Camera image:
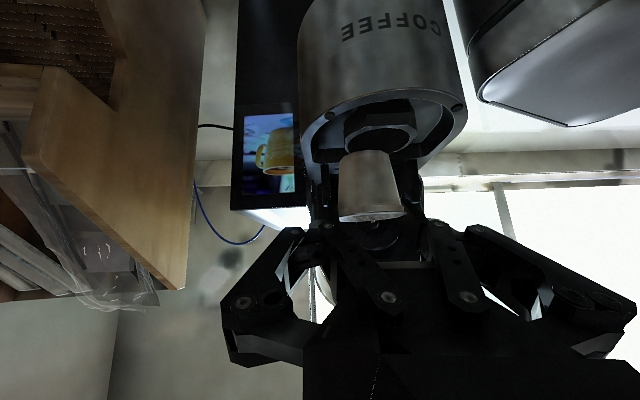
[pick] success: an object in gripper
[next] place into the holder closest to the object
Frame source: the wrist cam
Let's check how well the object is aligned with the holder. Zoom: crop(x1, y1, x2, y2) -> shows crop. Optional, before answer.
crop(290, 80, 470, 260)
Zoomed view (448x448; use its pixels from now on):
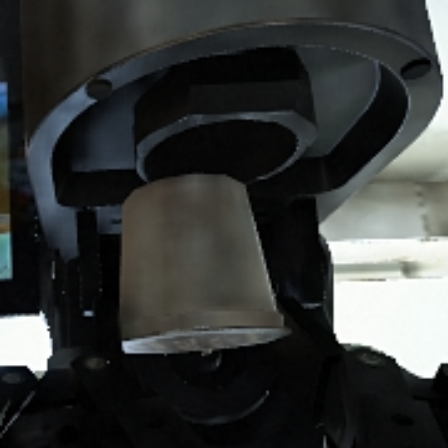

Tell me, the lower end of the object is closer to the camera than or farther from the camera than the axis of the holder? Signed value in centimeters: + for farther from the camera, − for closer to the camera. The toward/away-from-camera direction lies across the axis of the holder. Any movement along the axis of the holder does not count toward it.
-0.3

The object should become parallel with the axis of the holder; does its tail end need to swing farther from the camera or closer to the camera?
Closer

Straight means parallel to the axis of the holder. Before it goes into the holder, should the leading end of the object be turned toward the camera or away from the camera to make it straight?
away

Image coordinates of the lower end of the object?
(183, 197)

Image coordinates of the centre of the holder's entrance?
(218, 157)

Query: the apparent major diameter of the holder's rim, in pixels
155 px

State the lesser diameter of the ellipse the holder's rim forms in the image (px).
66 px

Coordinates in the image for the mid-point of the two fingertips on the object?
(188, 325)

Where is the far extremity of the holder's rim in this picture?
(219, 187)

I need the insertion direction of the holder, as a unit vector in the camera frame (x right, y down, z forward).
[-0.06, -0.97, 0.23]

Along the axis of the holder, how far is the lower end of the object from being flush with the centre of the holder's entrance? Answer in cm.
1.3 cm

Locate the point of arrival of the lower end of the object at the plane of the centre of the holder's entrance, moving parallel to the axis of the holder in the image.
(179, 159)
